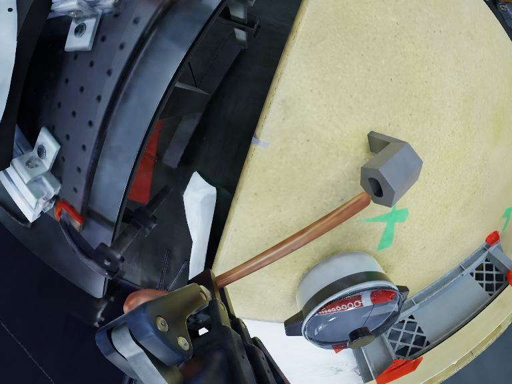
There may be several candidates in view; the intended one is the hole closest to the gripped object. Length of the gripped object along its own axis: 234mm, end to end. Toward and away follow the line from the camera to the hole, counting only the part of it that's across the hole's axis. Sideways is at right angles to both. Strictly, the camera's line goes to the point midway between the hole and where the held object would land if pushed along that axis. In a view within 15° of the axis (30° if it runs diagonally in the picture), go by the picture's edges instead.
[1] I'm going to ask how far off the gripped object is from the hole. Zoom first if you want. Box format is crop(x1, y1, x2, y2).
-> crop(300, 150, 400, 250)
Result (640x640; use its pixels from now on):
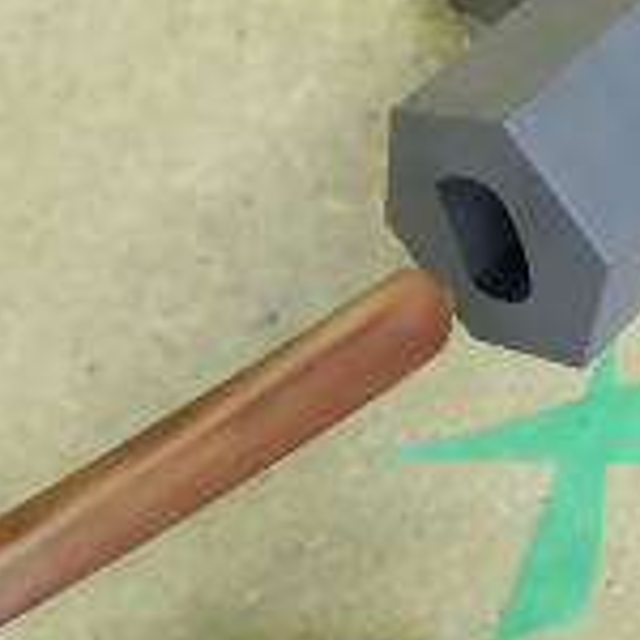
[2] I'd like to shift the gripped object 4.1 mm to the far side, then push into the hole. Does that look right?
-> Not yet. That move goes the wrong way. Swing the gripped object's tail end 6.6 degrees toward the bottom of the picture and 8.2 degrees to the near side, pivoting on its leading end. Move the gripped object 4.1 mm to the near side. Then guide it straight in.
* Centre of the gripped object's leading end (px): (448, 292)
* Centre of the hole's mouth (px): (487, 241)
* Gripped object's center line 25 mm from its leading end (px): (277, 406)
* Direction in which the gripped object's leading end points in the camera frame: [0.86, -0.50, -0.03]
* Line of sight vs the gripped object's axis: 67.1 degrees
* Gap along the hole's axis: 6.1 mm
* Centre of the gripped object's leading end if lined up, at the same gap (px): (455, 270)
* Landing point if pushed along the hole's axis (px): (481, 263)
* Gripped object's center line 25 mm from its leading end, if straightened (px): (299, 420)
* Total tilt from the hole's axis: 10.5 degrees
